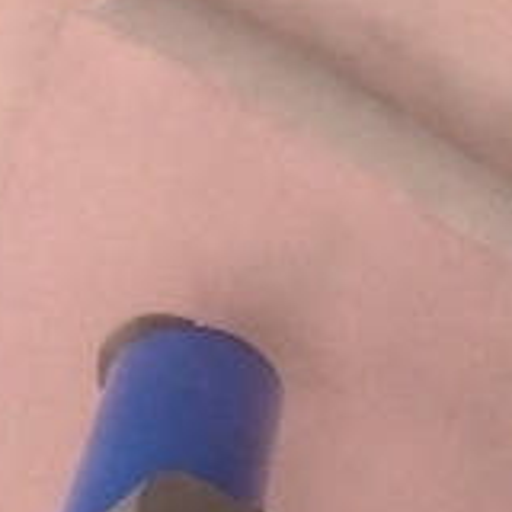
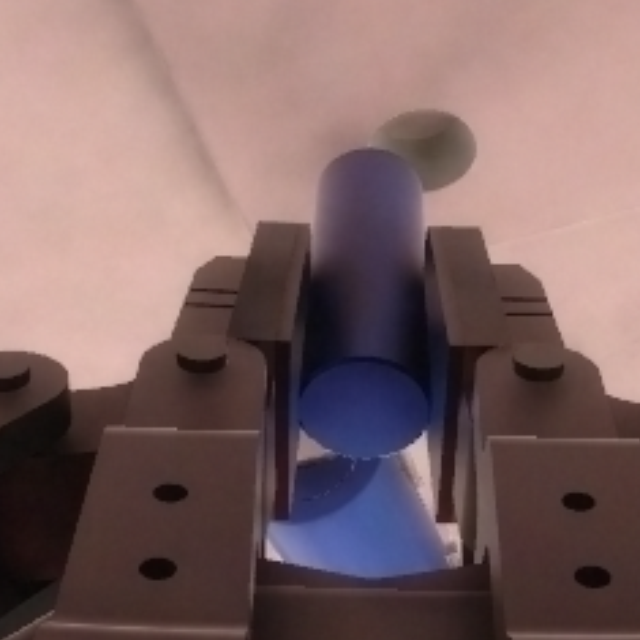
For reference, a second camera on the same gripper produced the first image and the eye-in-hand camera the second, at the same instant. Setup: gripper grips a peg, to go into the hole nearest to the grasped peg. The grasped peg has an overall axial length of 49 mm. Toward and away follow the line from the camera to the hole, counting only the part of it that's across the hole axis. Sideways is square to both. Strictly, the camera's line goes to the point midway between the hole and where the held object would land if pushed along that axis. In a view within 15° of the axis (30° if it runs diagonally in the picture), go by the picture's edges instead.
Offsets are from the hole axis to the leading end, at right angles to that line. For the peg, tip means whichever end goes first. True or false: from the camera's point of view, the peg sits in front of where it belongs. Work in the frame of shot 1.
True
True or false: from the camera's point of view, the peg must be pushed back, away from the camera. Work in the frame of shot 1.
True
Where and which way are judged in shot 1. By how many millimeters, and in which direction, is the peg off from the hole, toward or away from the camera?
8.5 mm toward the camera
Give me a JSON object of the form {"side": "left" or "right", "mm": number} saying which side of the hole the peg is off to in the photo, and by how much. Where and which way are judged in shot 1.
{"side": "right", "mm": 1.7}
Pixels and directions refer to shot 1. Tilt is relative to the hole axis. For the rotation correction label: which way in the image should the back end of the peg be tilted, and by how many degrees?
Left, 13°
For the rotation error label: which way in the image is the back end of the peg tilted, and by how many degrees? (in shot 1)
Right, 13°
